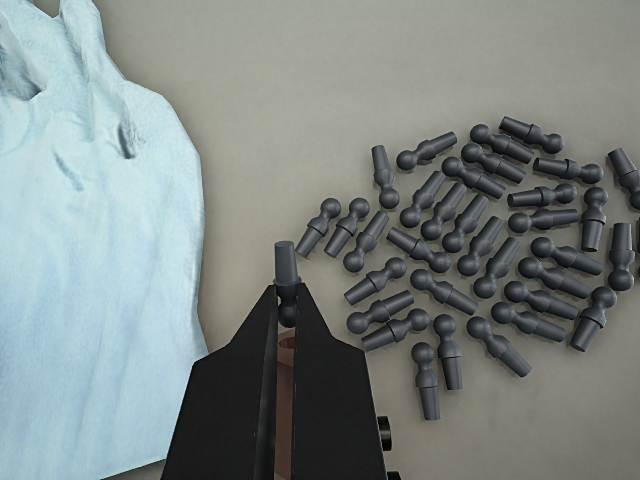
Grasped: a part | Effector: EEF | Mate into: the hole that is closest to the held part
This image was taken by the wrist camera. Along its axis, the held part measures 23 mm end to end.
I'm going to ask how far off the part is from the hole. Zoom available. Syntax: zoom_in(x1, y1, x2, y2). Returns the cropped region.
zoom_in(200, 230, 360, 390)
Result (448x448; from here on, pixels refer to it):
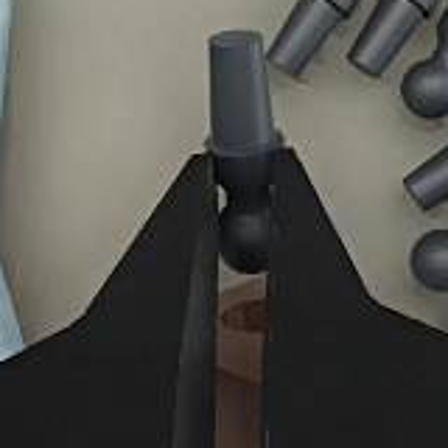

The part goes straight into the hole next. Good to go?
No. Tilt the part's back end 11° further from the camera, pivoting on its leading end. Shift the part 0.5 mm to the right. Then slide it straight in.

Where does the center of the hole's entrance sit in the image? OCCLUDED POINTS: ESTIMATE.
[263, 315]

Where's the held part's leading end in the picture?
[254, 269]

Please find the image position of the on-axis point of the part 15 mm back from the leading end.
[242, 122]

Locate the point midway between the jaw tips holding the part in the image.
[247, 157]

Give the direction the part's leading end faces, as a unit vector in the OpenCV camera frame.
[0.05, 0.94, 0.33]

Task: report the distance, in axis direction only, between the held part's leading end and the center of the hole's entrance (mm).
4.6 mm

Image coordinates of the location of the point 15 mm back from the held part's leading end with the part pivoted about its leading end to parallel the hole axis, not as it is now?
[245, 112]

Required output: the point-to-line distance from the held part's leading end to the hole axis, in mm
0.6 mm
